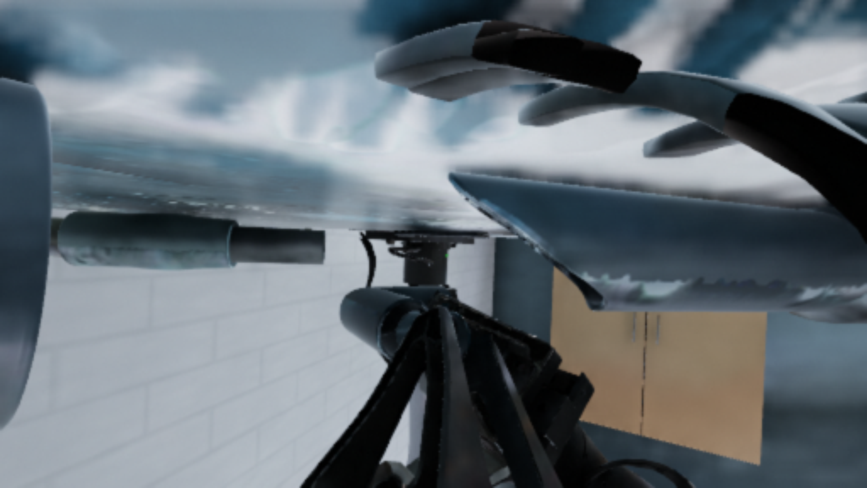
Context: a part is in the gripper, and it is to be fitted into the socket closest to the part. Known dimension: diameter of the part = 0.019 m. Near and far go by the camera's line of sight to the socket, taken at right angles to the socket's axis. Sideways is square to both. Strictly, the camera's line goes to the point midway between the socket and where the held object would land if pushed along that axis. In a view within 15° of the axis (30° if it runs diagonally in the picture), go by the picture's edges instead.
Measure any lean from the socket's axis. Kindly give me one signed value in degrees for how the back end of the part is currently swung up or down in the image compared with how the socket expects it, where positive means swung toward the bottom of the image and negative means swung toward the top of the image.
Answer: -11.5°
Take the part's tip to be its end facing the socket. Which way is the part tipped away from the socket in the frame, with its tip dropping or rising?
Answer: dropping
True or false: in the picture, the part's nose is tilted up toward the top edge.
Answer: False
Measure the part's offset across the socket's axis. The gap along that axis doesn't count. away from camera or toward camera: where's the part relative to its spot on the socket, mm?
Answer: away from camera, 1.7 mm
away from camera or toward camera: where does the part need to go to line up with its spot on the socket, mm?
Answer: toward camera, 1.7 mm
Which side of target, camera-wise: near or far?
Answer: Far.
